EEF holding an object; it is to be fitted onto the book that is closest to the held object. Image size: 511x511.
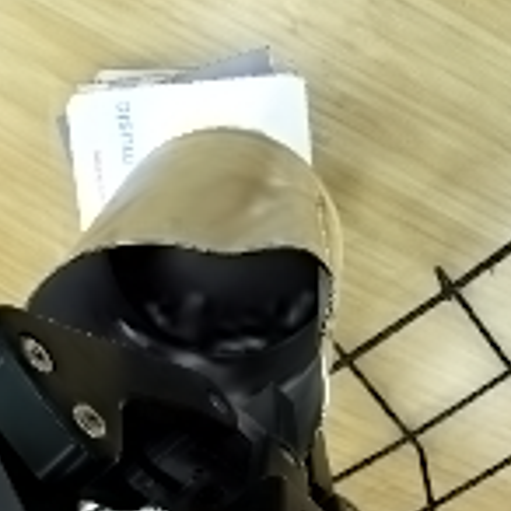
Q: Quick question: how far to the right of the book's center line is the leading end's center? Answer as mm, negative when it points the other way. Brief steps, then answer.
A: Leading end at [221, 245], book at [191, 191]
Gap along the axis ≈ 75.0 mm
Pushed straight on, it lands at [249, 189]
Its miss has a component of 58.0 px to the right
Scale that way ≈ 2.42 px/mm
Offset = 58.0 / 2.42 = 24.0 mm
Answer: 24.0
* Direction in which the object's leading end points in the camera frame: [0.07, -0.17, 0.98]
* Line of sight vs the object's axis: 21 degrees
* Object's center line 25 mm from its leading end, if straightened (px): [208, 272]
